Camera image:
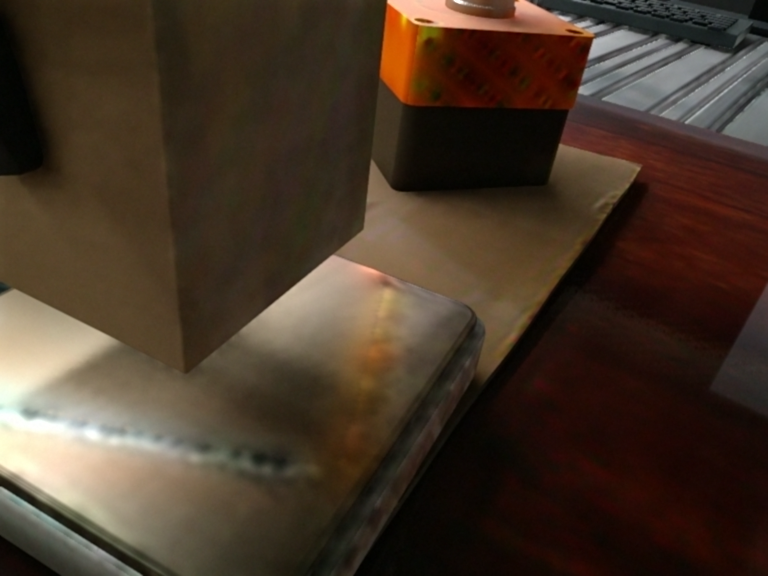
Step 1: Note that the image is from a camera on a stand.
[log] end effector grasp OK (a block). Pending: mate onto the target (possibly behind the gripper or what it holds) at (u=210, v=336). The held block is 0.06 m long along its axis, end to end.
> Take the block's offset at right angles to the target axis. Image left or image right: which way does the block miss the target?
Image left
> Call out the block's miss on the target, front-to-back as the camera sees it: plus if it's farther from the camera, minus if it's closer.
+3.4 mm
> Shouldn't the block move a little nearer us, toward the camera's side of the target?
Yes
